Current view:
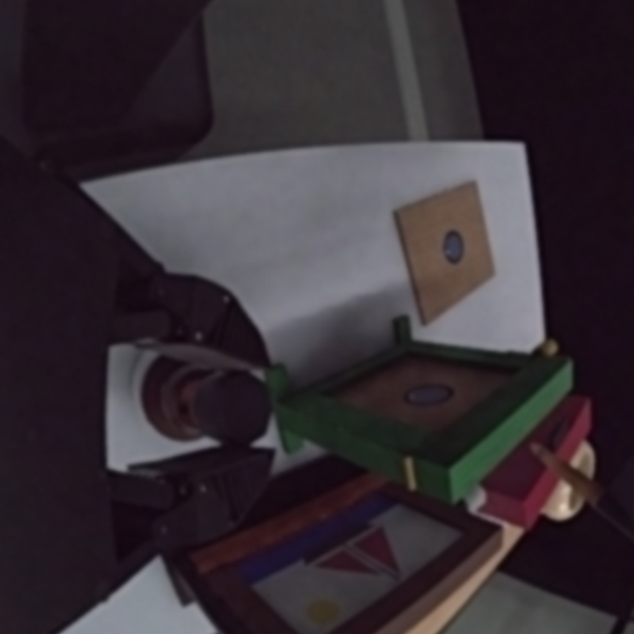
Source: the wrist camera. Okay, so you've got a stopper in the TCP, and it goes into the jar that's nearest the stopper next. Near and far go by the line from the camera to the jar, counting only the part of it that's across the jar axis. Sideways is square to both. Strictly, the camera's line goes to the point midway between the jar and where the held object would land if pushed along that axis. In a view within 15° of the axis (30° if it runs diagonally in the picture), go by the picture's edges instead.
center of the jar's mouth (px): x=201, y=403
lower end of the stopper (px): x=205, y=407
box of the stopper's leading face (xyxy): [187, 385, 221, 429]
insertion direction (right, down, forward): [-0.74, -0.06, 0.67]
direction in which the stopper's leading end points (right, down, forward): [-0.91, 0.13, 0.40]
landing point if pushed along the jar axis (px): x=197, y=402
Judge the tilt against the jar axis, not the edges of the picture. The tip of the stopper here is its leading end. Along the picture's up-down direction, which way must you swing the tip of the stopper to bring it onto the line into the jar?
Upward
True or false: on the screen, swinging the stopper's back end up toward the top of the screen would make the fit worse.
True
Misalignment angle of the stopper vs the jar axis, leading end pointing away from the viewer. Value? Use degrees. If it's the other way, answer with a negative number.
-8
